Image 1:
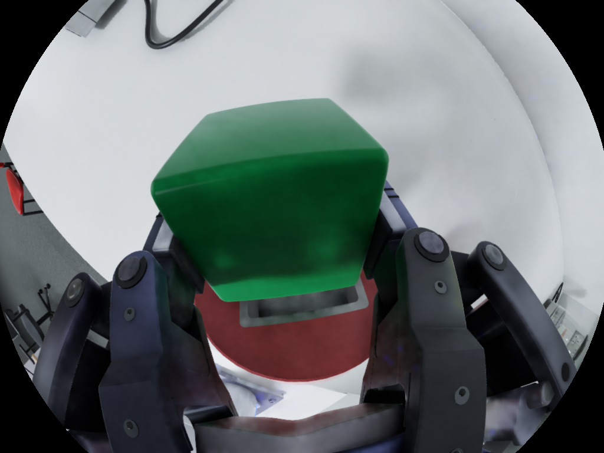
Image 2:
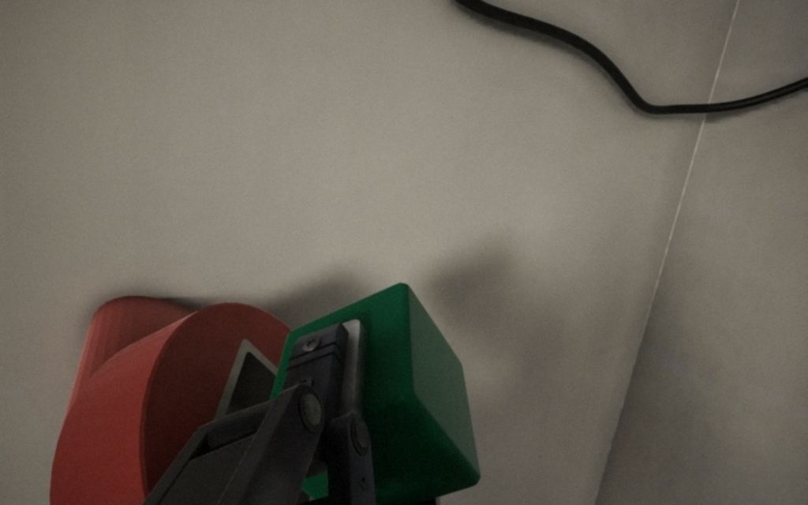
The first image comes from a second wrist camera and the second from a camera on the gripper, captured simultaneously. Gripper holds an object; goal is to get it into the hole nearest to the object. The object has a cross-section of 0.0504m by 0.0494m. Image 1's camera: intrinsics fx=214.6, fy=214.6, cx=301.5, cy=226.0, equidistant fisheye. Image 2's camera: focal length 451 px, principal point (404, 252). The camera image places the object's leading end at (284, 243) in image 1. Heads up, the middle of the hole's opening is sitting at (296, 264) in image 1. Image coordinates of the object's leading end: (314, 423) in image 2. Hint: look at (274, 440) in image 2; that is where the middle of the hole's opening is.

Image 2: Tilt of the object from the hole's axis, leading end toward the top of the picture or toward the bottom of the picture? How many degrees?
up, 0.5°

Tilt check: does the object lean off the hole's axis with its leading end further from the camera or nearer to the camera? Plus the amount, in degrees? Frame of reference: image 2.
nearer, 0.3°
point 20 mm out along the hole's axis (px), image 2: (318, 423)

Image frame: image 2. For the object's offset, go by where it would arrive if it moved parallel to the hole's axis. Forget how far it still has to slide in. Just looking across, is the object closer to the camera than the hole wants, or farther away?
closer

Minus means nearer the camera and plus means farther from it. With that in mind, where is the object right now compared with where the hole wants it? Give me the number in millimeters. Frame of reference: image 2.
-5.1 mm
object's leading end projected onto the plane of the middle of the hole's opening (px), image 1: (289, 270)
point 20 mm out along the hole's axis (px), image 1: (293, 238)
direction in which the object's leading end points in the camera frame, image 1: [0.05, 0.70, 0.71]

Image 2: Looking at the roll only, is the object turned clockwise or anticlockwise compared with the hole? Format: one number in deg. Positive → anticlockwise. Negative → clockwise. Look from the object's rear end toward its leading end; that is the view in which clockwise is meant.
-0.9

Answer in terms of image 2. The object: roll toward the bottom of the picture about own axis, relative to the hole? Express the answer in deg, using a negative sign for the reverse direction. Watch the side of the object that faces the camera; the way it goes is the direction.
-0.9
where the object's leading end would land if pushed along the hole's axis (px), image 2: (265, 442)
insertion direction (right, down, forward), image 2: [-0.88, 0.42, 0.24]
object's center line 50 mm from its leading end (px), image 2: (441, 375)
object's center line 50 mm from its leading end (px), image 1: (265, 122)
